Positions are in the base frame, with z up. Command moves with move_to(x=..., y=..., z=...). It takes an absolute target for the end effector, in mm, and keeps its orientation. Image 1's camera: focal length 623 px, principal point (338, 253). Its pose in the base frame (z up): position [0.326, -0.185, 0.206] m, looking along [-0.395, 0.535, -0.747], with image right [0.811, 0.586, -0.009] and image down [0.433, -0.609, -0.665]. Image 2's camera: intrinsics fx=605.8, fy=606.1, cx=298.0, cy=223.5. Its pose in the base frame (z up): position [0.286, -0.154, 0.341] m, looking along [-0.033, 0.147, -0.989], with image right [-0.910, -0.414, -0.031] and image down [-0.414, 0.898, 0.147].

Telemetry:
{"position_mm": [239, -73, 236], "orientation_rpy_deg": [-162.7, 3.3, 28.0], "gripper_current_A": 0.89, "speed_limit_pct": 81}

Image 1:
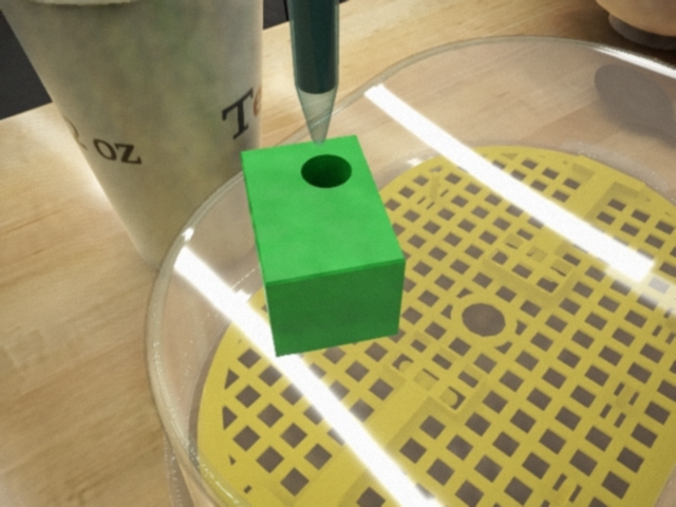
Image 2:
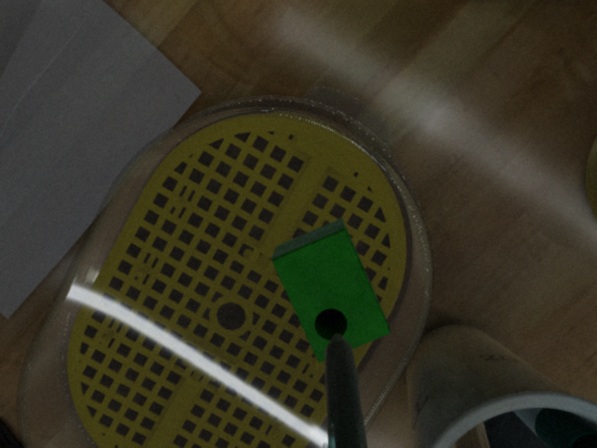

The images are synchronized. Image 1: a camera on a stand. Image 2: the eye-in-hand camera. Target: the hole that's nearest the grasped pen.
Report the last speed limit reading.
81%
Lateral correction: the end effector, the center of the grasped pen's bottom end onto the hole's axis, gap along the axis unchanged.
move_to(x=243, y=-75, z=236)
